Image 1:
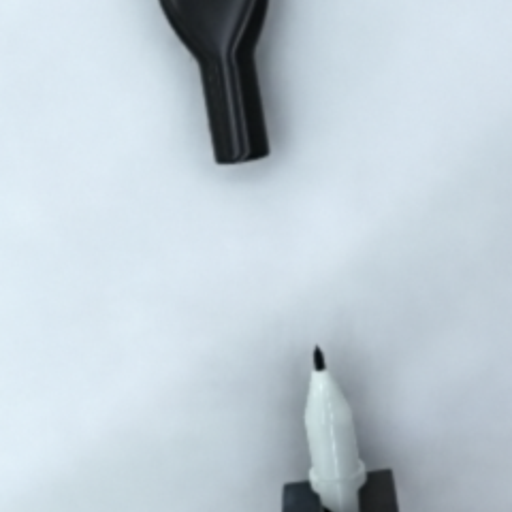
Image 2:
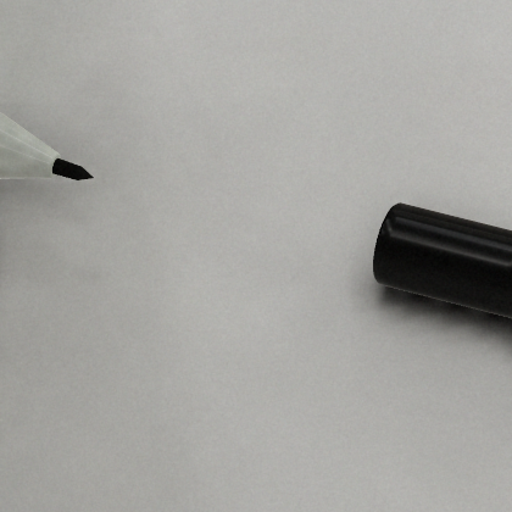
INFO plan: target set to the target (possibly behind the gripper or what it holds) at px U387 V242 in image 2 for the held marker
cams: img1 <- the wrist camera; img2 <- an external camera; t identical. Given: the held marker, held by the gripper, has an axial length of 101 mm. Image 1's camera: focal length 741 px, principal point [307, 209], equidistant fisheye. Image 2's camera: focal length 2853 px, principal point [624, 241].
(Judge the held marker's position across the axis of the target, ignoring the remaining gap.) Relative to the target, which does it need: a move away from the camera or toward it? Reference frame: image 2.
away
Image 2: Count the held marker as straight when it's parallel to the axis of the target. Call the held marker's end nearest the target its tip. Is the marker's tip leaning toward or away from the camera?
It's leaning away from the camera.
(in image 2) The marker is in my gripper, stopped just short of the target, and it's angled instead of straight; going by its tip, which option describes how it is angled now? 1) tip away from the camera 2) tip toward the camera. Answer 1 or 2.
1
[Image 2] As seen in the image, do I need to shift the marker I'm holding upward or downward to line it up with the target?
upward
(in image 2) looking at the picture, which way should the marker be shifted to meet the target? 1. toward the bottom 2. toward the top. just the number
2
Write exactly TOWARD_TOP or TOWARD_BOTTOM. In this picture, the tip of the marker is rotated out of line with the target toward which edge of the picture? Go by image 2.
TOWARD_BOTTOM
